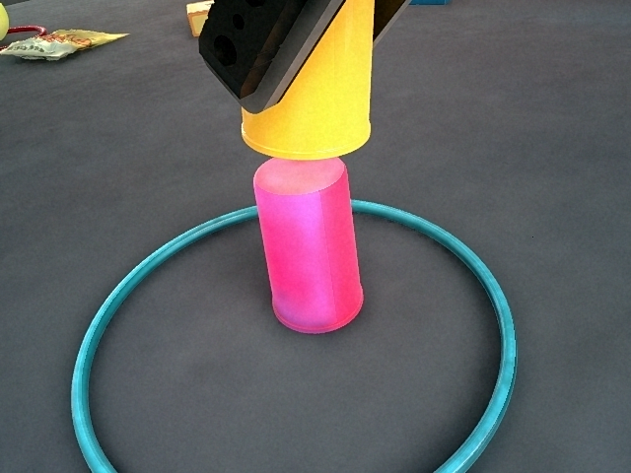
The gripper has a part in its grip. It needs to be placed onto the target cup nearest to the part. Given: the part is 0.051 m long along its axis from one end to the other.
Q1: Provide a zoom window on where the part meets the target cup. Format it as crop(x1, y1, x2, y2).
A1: crop(210, 60, 410, 260)
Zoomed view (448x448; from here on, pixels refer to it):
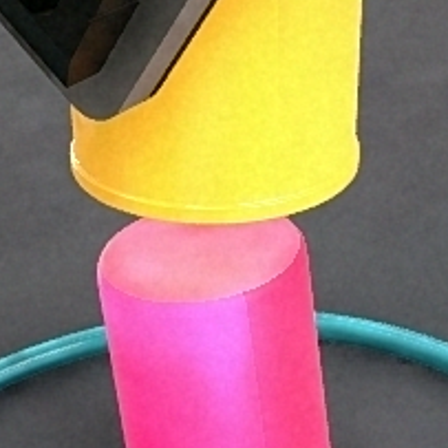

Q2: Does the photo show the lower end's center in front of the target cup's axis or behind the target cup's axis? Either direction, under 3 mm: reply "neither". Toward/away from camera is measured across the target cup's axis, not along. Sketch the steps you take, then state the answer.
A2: Lower end at (215, 158), target cup at (199, 244)
Gap along the axis ≈ 10.0 mm
Pushed straight on, it lands at (224, 226)
Its miss has a component of 14.4 px away from the viewer
Scale that way ≈ 3.54 px/mm
Offset = 14.4 / 3.54 = 4.1 mm
=> Behind

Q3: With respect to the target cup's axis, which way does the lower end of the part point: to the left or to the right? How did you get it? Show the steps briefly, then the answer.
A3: Lower end at (215, 158)
10 mm back along its center line: (213, 83)
If it were straight, that would be at (205, 83)
The difference has a component of 8.1 px to the right
At about 8.01 px/mm, that's 8.1 / 8.01 = 1.0 mm
Its top leans asin(1.0 / 10) = 6° that way, so its lower end points to the left
=> Left

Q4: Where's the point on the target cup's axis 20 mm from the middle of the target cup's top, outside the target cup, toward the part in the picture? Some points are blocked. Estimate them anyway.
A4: (178, 99)

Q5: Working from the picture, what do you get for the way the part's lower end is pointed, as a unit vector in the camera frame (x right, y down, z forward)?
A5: [0.01, 0.80, 0.60]
